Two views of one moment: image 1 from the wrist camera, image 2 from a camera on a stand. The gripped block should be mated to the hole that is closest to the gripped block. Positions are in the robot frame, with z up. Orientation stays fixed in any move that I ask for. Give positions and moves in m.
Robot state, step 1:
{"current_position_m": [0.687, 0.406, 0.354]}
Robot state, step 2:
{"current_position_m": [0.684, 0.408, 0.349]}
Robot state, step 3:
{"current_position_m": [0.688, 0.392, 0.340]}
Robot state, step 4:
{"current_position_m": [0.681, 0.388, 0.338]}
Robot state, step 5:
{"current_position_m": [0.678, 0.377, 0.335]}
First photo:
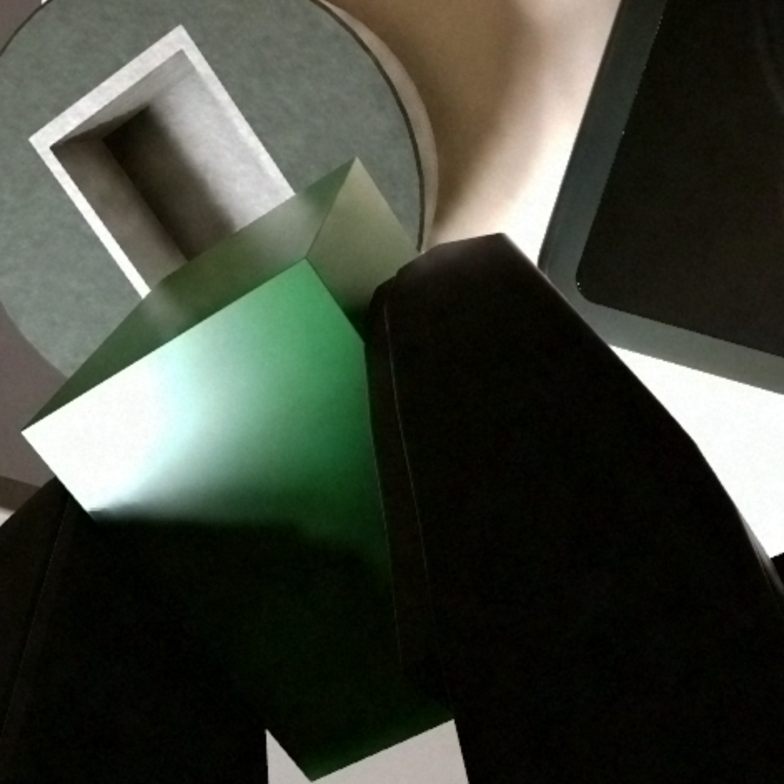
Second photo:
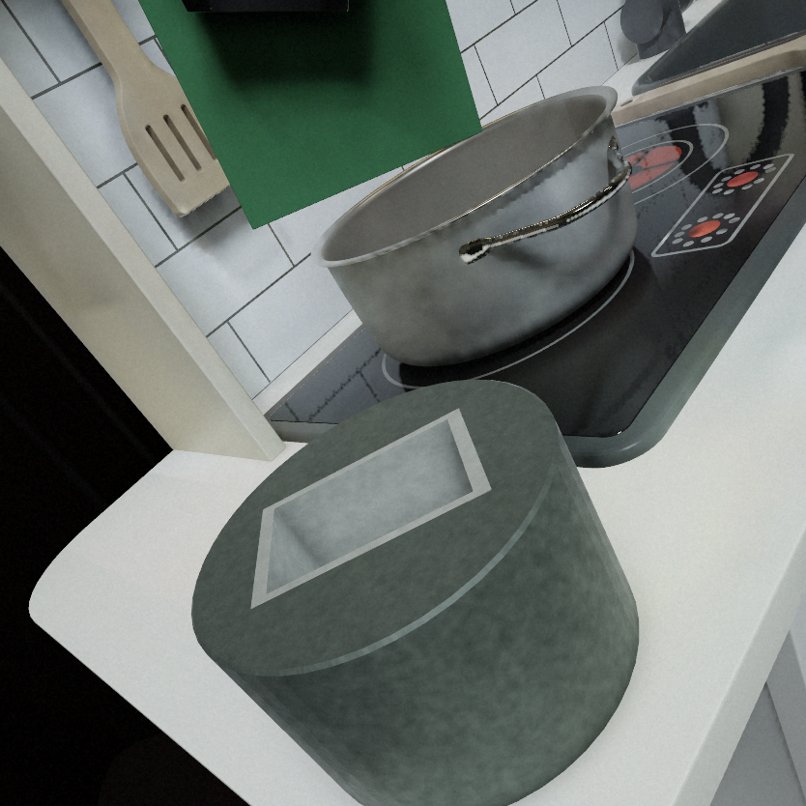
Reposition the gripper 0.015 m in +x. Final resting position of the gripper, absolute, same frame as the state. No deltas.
[0.693, 0.377, 0.335]
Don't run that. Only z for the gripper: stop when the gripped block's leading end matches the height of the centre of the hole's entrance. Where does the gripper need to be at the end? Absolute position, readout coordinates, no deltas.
[0.678, 0.377, 0.289]
